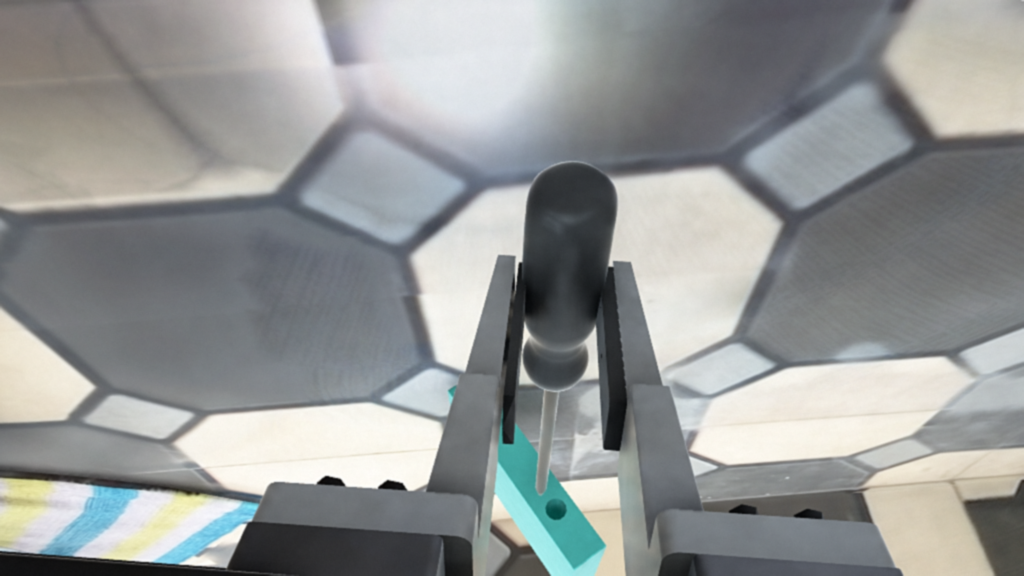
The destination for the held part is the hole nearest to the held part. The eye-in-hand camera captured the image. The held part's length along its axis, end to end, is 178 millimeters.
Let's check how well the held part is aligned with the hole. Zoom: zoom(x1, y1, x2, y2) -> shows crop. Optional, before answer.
zoom(490, 430, 590, 530)
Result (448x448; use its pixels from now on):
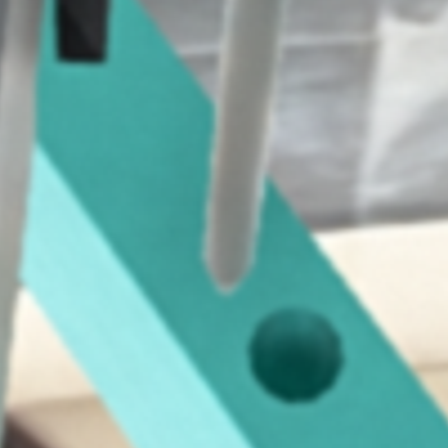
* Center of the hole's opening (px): (295, 354)
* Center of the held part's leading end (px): (225, 287)
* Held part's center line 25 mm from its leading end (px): (236, 189)
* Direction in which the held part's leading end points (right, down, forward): [0.00, 0.57, 0.82]
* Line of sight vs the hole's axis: 16.9°
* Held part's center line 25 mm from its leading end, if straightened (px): (233, 190)
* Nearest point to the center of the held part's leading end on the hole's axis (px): (307, 276)
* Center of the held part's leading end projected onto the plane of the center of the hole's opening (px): (219, 364)

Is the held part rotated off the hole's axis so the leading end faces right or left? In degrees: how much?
Left, 0.5°

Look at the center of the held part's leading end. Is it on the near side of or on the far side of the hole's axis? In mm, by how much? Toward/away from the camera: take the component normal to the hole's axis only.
Near side, 2.0 mm

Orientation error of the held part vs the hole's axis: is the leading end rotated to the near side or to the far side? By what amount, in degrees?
Near side, 0.3°
